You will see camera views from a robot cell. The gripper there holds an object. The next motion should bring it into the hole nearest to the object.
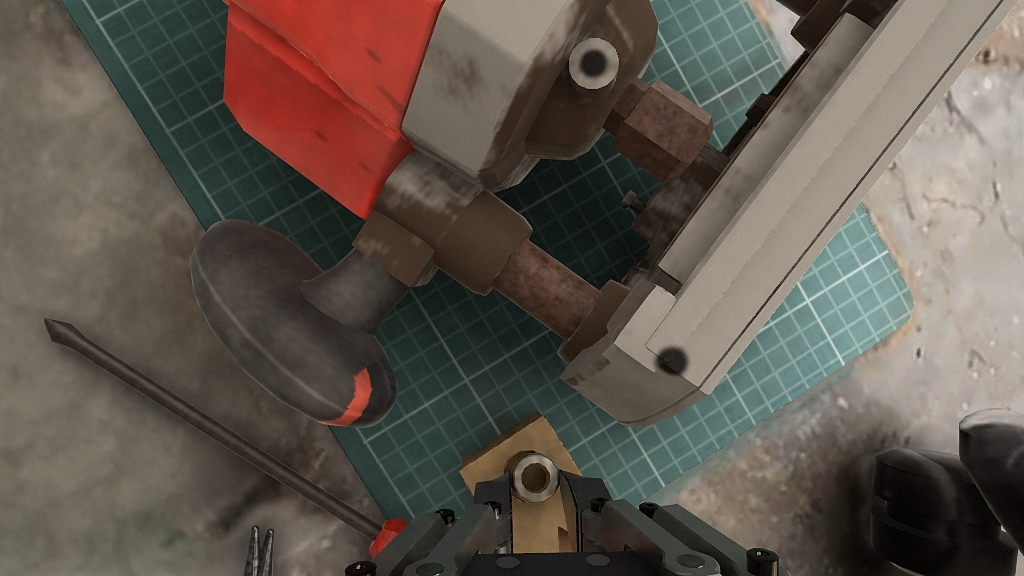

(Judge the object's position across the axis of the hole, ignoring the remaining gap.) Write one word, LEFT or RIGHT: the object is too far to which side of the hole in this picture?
RIGHT

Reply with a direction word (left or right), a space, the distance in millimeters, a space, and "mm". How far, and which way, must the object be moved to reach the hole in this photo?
left 3.0 mm

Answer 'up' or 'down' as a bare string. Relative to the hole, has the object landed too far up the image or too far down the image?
down

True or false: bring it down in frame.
False

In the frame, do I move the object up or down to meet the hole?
up

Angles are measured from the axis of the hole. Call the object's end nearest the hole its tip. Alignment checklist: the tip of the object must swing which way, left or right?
right

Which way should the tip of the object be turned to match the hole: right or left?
Right
